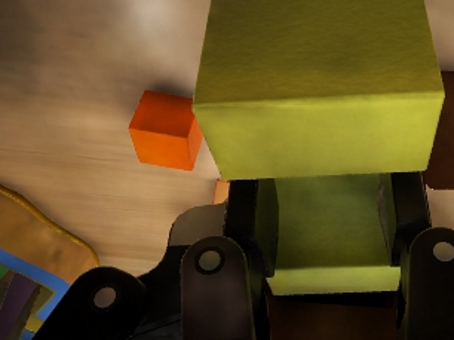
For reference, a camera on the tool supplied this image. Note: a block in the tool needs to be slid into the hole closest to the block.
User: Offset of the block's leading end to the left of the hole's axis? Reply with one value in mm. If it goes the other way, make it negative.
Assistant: 0.0
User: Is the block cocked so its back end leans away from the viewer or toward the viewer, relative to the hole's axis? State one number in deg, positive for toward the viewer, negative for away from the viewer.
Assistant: 0
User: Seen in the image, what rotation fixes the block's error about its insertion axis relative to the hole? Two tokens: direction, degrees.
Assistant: clockwise 6
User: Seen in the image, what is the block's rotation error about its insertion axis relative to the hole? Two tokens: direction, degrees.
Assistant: anticlockwise 6
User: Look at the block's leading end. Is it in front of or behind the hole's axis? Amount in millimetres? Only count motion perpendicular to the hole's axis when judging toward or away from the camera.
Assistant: Behind, 2.1 mm
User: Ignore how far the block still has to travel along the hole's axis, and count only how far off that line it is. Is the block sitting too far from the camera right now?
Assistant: Yes
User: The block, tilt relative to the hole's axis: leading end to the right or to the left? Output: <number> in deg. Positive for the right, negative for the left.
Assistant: 0
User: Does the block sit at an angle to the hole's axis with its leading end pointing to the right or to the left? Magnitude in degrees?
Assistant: 0°
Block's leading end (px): [333, 238]
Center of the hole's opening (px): [334, 246]
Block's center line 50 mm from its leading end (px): [323, 127]
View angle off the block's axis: 29°
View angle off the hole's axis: 27°
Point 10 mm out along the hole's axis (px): [332, 231]
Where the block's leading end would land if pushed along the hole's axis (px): [333, 241]
